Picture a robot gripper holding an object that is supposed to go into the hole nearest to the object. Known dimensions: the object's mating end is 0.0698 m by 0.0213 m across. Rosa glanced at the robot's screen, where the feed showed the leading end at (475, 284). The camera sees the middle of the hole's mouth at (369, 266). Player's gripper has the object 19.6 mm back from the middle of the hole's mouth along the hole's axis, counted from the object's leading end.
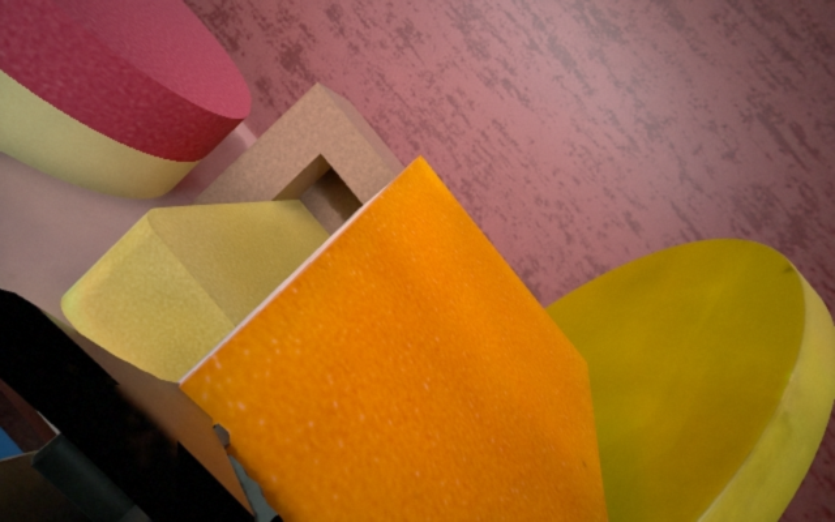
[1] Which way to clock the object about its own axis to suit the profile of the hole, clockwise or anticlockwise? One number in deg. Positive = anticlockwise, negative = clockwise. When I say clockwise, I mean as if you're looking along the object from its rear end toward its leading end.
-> +1.7
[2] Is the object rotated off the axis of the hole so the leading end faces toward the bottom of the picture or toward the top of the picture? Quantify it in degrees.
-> Up, 14.4 degrees
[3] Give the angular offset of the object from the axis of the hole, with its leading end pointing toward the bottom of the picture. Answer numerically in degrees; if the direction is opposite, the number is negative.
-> -14.4
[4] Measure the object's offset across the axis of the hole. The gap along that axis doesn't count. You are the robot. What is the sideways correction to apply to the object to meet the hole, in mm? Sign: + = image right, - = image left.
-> -33 mm
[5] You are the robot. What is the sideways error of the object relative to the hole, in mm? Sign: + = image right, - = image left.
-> +33 mm
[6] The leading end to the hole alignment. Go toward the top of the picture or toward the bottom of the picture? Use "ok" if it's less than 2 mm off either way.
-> ok
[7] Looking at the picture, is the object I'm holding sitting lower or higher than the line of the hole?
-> lower
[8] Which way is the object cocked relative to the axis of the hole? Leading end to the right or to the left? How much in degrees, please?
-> Right, 6.0 degrees
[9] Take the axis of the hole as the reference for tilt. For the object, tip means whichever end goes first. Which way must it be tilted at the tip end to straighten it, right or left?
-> left
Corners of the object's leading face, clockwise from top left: (360, 205), (420, 155), (588, 361), (523, 395)
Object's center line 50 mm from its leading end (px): (440, 405)
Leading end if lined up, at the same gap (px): (353, 277)
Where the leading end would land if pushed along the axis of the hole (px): (476, 271)
